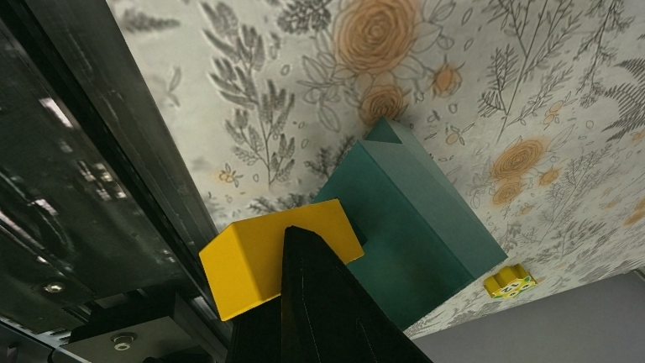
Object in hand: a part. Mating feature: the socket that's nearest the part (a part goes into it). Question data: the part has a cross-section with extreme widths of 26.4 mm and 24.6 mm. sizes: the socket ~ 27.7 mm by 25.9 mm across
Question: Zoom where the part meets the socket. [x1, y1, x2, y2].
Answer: [190, 53, 500, 363]
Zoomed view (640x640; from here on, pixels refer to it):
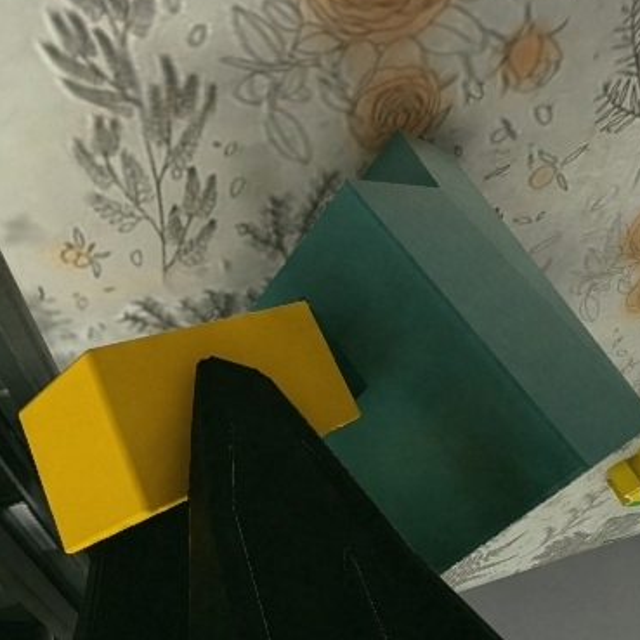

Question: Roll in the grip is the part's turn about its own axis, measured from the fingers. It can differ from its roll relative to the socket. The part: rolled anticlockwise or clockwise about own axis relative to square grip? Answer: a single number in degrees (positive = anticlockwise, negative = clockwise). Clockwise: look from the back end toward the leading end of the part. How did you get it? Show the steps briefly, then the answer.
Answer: Across its leading end, its midline runs from [267, 327] to [318, 437]
Square in the fingers, that would run from [265, 328] to [320, 436]
So it's rolled about 3° clockwise
So: -3

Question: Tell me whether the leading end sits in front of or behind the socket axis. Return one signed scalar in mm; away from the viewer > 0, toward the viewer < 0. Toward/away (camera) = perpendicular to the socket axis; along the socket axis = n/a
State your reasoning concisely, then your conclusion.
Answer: Leading end at [292, 381], socket at [301, 377]
Gap along the axis ≈ 13.3 mm
Pushed straight in, it lands at [333, 371]
Its miss has a component of 32.4 px toward the viewer
Scale that way ≈ 3.31 px/mm
Offset = 32.4 / 3.31 = 9.8 mm
So: -9.8

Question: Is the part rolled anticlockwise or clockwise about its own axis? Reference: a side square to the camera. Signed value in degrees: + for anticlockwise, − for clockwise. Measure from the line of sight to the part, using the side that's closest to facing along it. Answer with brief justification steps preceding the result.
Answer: Across its leading end, its midline runs from [267, 327] to [318, 437]
Square to the camera, that would run from [272, 324] to [312, 439]
So it's rolled about 8° anticlockwise
So: 8

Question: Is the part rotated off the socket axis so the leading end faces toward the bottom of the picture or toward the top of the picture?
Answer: up

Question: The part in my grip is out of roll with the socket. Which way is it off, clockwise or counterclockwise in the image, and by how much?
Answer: Clockwise, by 15°.
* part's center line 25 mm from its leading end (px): [200, 413]
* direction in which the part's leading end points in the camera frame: [0.67, -0.10, 0.73]
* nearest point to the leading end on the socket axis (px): [260, 386]
